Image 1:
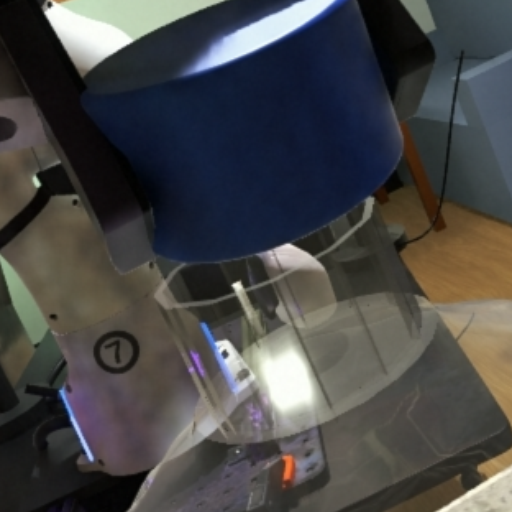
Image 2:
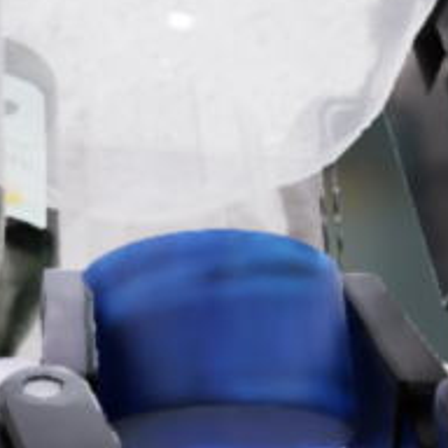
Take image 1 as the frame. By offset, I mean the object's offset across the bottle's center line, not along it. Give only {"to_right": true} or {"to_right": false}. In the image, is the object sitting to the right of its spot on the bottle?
{"to_right": true}
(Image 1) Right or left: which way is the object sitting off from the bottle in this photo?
right
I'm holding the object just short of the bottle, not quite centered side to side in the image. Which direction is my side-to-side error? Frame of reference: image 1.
Rightward.
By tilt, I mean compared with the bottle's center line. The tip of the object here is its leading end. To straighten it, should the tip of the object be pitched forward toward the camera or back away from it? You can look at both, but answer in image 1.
The tip should be pitched forward toward the camera.
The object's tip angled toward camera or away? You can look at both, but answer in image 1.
away
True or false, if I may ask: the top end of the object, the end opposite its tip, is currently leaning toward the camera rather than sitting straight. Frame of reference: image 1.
True
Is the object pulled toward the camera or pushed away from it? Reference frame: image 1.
pushed
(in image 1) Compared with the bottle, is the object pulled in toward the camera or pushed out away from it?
Pushed out
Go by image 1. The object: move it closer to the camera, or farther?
Closer
